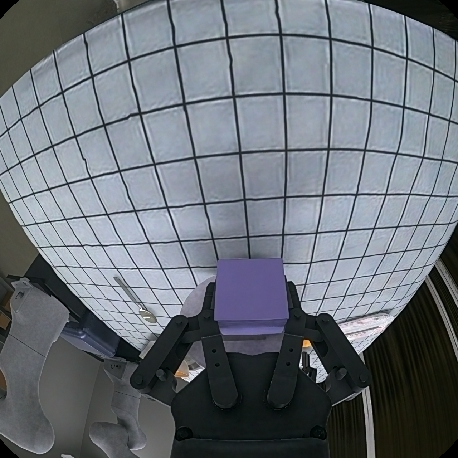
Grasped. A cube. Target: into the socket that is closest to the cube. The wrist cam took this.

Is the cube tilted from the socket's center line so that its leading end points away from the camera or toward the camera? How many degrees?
Away, 10 degrees
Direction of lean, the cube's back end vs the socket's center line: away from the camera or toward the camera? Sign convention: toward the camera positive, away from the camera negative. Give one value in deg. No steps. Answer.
10
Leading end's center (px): [251, 309]
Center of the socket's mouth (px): [237, 316]
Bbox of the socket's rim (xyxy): [207, 293, 267, 340]
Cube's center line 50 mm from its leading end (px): [252, 286]
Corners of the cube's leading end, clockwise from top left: [223, 286], [277, 285], [281, 333], [221, 334]
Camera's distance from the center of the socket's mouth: 20.6 cm
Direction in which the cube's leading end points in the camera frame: [0.08, 0.64, 0.76]
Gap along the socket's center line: 12 mm
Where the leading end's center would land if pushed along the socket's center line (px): [251, 315]
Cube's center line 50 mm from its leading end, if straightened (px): [247, 275]
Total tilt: 11 degrees
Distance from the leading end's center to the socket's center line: 14 mm
